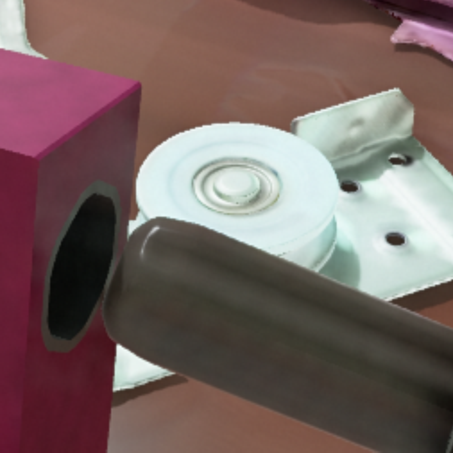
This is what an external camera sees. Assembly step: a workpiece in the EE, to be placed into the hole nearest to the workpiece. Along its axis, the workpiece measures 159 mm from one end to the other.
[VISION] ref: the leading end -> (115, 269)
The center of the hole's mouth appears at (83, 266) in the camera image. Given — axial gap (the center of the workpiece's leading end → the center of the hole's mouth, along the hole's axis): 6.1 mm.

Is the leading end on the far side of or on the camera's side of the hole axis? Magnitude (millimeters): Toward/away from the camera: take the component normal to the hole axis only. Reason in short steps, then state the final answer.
Leading end at (115, 269), hole at (83, 266)
Gap along the axis ≈ 6.1 mm
Pushed straight in, it lands at (76, 257)
Its miss has a component of 9.5 px towards the camera
Scale that way ≈ 2.54 px/mm
Offset = 9.5 / 2.54 = 3.7 mm
Answer: Camera's side, 3.7 mm
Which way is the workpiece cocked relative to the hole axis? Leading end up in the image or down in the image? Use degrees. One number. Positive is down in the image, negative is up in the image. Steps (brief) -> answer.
Leading end at (115, 269)
30 mm back along its center line: (319, 351)
If it were straight, that would be at (324, 331)
The difference has a component of 21.6 px down in the image
At about 7.61 px/mm, that's 21.6 / 7.61 = 2.8 mm
Its tail end leans asin(2.8 / 30) = 5° that way, so its leading end points up in the image
Answer: -5
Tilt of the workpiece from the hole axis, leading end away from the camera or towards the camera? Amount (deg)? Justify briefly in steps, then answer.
If it were straight, the workpiece would be seen about 71° from end-on
It's seen about 89° from end-on
Its tail end leans 89 - 71 = 18° away from the camera, so its leading end points towards the camera
Answer: Towards, 18°
